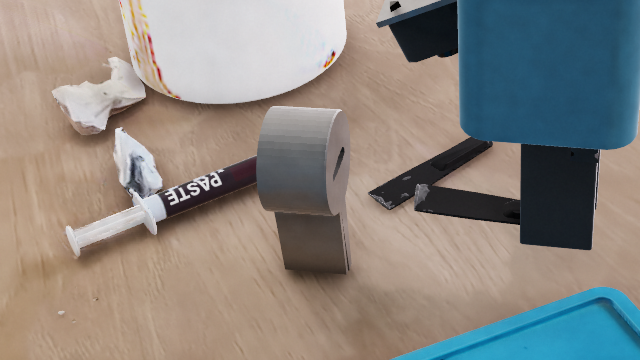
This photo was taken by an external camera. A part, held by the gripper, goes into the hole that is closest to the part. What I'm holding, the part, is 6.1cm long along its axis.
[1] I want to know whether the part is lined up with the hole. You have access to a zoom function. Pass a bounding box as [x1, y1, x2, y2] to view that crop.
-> [250, 80, 510, 340]
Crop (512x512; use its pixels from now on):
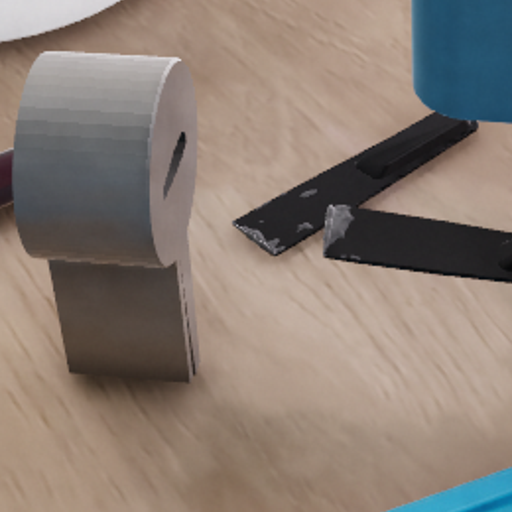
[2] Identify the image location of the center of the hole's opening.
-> x=174, y=163
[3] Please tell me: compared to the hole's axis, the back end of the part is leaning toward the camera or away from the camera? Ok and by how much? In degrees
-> Away, 3°
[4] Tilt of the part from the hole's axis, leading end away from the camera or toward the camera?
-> Toward
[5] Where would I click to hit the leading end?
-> x=321, y=228
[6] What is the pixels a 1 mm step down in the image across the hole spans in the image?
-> 5.6
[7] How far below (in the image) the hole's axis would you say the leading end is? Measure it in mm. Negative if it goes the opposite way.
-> 9.8
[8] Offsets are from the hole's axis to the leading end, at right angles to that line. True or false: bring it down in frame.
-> False
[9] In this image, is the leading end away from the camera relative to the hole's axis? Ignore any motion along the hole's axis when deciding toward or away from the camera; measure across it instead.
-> Yes
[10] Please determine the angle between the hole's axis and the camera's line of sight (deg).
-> 77°
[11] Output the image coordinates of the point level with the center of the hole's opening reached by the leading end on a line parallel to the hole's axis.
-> x=175, y=218
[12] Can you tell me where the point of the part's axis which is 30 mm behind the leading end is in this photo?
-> x=491, y=252
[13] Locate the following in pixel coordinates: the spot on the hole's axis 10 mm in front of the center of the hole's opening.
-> x=229, y=166
